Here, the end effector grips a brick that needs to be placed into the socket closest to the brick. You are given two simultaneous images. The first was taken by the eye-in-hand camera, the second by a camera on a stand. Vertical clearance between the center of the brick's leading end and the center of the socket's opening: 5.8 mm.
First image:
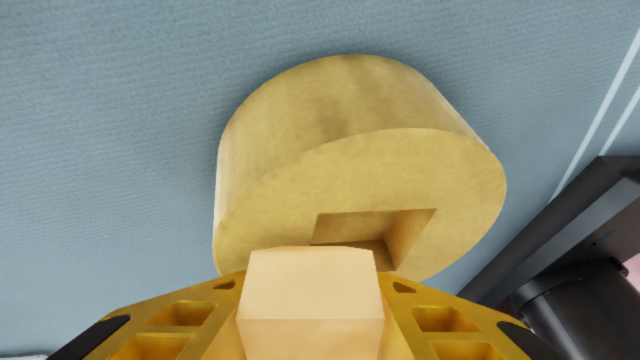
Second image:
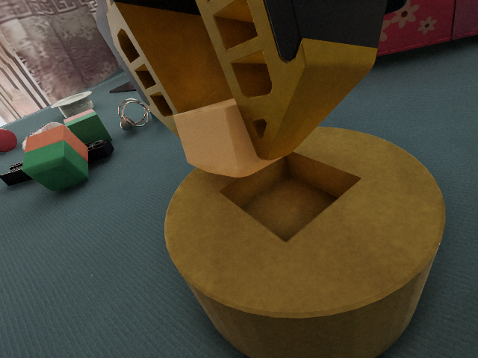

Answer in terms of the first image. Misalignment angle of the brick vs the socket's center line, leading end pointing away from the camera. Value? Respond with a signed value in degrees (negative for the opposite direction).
13

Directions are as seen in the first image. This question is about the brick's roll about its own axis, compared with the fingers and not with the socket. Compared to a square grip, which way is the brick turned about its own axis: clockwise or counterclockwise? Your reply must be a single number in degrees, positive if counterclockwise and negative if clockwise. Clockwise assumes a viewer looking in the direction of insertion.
0

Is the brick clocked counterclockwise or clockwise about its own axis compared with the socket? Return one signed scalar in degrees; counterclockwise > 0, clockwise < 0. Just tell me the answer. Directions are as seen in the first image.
9

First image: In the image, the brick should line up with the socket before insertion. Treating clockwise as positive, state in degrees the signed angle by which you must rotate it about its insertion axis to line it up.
+9°

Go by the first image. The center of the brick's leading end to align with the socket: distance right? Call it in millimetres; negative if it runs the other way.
17.7

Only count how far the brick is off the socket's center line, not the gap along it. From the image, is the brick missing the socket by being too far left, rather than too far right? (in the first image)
Yes

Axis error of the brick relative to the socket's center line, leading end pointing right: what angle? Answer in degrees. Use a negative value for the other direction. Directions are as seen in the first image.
8

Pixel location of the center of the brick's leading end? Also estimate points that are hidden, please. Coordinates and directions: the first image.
[313, 274]

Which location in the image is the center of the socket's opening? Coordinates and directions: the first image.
[363, 247]

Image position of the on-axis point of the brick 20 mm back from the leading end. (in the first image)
[312, 338]

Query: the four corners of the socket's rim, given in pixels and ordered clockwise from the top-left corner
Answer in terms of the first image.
[317, 213], [437, 208], [396, 270], [300, 280]

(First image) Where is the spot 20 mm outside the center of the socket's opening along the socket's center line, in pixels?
[384, 307]

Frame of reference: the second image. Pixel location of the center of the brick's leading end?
[245, 162]

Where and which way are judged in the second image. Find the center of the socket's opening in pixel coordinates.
[285, 185]

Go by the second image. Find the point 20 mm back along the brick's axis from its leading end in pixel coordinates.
[233, 113]

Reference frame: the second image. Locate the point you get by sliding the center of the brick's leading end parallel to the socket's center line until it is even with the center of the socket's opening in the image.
[248, 174]

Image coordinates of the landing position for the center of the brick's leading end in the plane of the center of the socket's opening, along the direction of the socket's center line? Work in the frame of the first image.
[310, 258]
